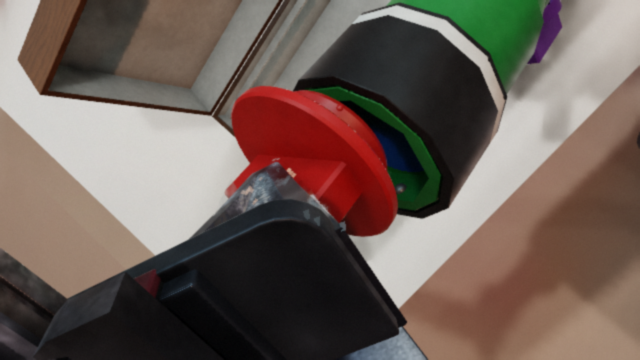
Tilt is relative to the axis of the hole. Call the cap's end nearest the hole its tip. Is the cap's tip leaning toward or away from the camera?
It's leaning away from the camera.

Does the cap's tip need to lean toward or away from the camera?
It needs to lean toward the camera.

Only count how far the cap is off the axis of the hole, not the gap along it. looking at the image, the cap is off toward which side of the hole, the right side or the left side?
the left side

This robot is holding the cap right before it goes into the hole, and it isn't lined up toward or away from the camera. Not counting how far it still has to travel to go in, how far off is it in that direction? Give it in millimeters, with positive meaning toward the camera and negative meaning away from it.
+2.4 mm

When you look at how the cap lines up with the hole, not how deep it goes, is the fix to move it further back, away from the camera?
Yes

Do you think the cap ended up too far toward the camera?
Yes
